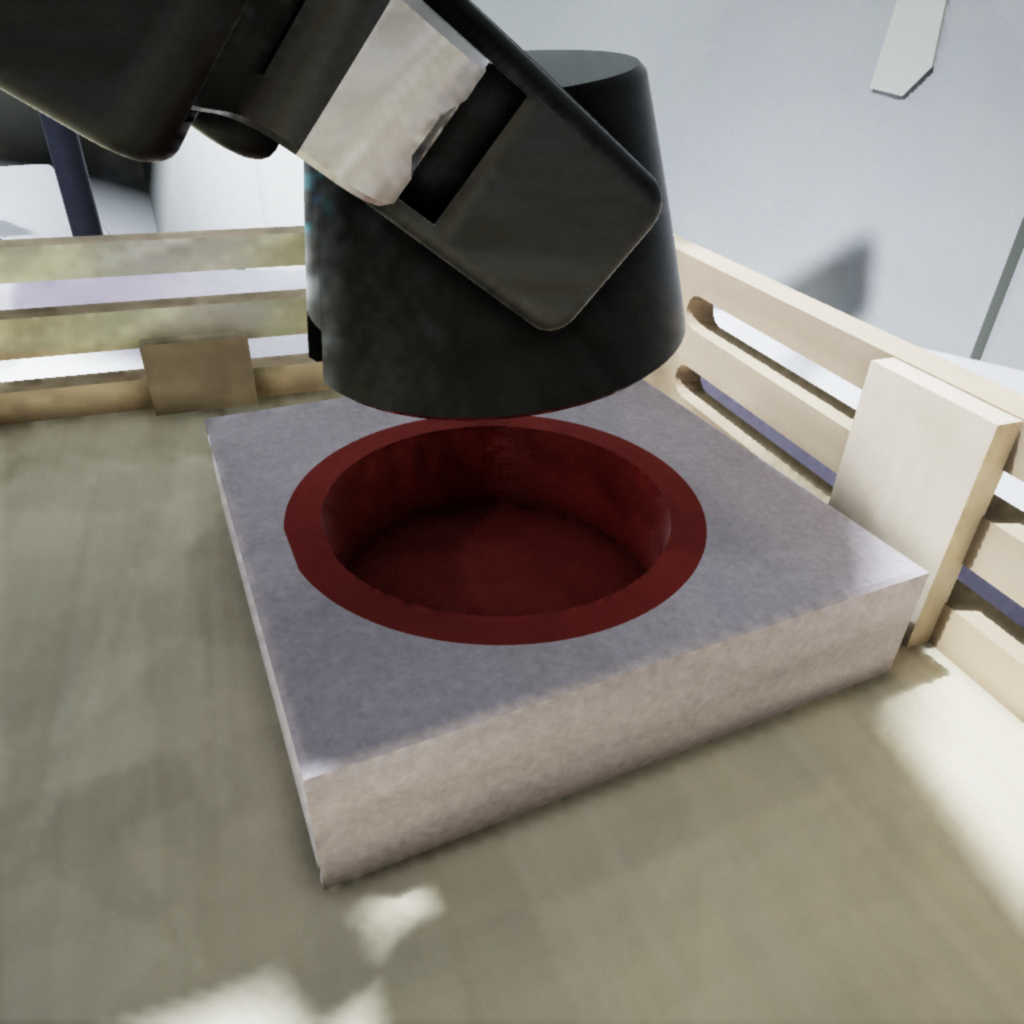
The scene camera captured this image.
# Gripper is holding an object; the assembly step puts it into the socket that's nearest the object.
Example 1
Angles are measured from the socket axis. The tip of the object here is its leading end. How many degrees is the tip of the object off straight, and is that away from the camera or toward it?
4°, away from the camera
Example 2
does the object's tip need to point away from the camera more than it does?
no
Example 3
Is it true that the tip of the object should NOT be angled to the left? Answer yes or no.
no
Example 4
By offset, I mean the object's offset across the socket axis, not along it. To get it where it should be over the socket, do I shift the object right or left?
right
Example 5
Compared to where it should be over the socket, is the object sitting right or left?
left
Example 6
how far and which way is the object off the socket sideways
0.7 mm left
